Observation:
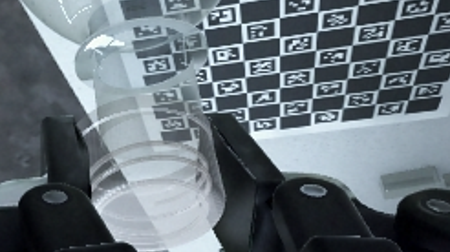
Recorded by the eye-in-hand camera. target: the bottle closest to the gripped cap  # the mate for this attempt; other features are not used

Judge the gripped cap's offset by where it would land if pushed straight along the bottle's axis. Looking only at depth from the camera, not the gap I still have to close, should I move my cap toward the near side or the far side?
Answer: Toward the far side.
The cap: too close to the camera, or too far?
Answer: Too close
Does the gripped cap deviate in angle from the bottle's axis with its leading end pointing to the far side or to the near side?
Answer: Far side
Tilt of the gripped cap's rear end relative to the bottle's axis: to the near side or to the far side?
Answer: Near side
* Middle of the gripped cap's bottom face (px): (139, 141)
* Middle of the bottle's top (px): (142, 66)
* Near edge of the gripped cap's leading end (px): (131, 96)
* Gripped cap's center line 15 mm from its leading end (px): (148, 199)
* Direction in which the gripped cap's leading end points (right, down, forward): [-0.04, -0.76, 0.65]
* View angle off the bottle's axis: 58.9°
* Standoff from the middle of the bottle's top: 19.9 mm
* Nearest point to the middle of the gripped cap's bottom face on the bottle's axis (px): (154, 143)
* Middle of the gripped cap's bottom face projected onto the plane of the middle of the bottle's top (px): (127, 64)
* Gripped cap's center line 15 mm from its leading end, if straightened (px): (148, 205)
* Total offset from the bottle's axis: 3.8 mm
